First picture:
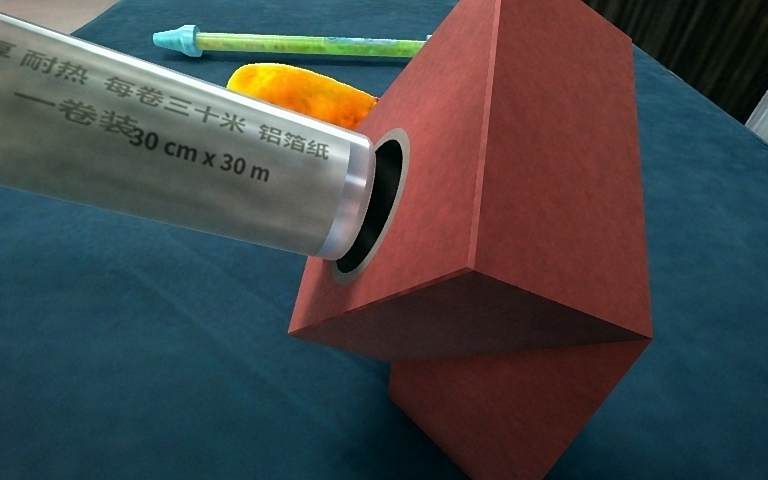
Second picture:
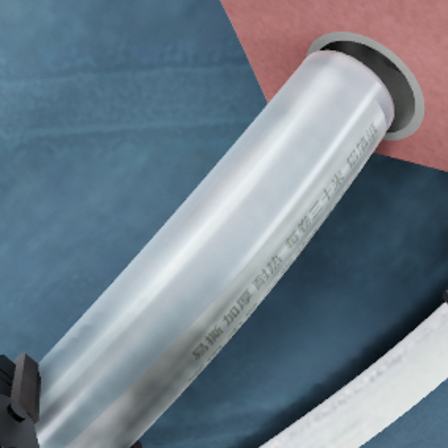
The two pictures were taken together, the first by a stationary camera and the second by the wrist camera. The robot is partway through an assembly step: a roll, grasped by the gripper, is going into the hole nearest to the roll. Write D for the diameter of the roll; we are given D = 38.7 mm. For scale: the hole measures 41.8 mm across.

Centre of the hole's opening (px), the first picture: (365, 205)
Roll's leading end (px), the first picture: (353, 200)
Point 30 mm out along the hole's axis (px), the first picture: (267, 165)
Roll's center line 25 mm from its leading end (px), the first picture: (270, 176)
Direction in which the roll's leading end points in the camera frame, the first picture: [0.91, 0.23, 0.34]
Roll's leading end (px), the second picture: (350, 88)
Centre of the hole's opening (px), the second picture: (363, 89)
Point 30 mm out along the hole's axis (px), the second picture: (322, 145)
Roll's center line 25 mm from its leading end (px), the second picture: (313, 138)
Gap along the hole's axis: 3 mm
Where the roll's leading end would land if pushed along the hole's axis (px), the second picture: (354, 83)
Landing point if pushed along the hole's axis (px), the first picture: (362, 203)
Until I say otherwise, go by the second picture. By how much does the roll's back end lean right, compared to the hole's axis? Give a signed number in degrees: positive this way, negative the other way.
0
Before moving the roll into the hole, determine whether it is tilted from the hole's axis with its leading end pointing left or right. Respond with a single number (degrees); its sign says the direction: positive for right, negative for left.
0
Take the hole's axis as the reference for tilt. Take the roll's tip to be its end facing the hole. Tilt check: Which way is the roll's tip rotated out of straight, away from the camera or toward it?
The tip is rotated 6° toward the camera.
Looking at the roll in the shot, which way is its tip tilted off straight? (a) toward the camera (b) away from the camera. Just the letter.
a
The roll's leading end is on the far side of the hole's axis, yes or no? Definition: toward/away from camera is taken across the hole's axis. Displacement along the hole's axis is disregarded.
Yes
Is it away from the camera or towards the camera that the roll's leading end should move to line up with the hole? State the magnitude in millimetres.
1 mm towards
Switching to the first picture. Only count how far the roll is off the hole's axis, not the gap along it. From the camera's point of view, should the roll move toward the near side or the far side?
Toward the near side.
